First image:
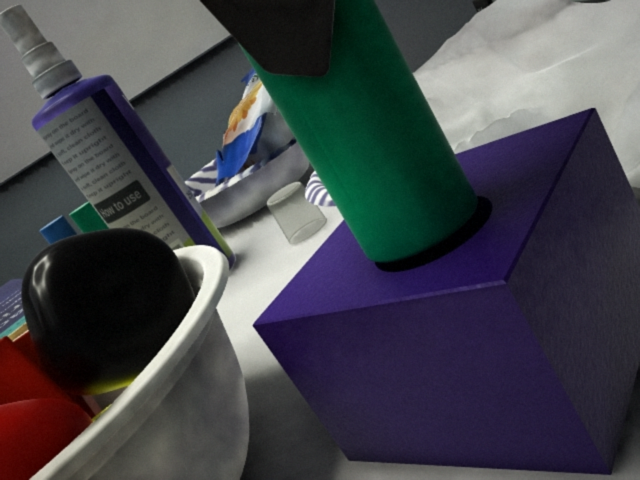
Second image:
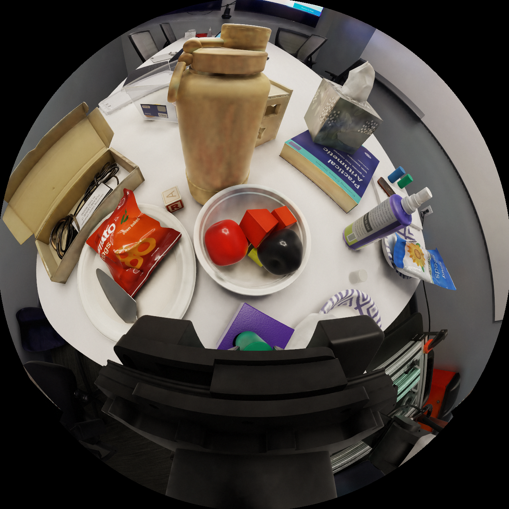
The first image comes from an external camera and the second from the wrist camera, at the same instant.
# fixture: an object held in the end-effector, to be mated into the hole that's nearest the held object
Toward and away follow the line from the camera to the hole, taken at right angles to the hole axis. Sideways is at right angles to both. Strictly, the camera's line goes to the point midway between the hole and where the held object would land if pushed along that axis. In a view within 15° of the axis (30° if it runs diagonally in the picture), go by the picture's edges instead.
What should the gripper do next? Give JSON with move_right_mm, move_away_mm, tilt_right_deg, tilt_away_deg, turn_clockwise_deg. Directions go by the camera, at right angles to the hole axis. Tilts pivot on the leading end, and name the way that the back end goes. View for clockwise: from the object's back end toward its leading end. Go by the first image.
{"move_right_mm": 1.5, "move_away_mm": -3.0, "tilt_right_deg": -1, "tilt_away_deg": -1, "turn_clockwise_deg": 0}
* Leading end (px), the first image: (421, 227)
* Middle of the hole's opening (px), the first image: (431, 232)
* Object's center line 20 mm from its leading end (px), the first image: (380, 154)
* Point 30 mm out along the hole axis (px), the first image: (367, 120)
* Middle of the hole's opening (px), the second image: (245, 344)
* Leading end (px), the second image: (247, 342)
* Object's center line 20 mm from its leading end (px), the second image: (250, 346)
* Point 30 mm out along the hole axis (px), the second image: (248, 350)
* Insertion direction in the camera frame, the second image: [-0.17, 0.27, 0.95]
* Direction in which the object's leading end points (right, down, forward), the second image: [-0.18, 0.26, 0.95]
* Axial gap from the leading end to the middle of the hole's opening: 1 mm
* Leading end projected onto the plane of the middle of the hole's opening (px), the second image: (247, 342)
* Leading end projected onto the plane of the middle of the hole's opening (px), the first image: (423, 231)

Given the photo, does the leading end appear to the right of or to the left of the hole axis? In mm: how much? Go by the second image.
3 mm right

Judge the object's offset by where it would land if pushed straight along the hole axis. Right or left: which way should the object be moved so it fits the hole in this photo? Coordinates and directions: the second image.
left

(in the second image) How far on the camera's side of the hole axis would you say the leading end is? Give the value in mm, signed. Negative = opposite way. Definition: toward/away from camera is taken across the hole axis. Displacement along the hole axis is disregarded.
0
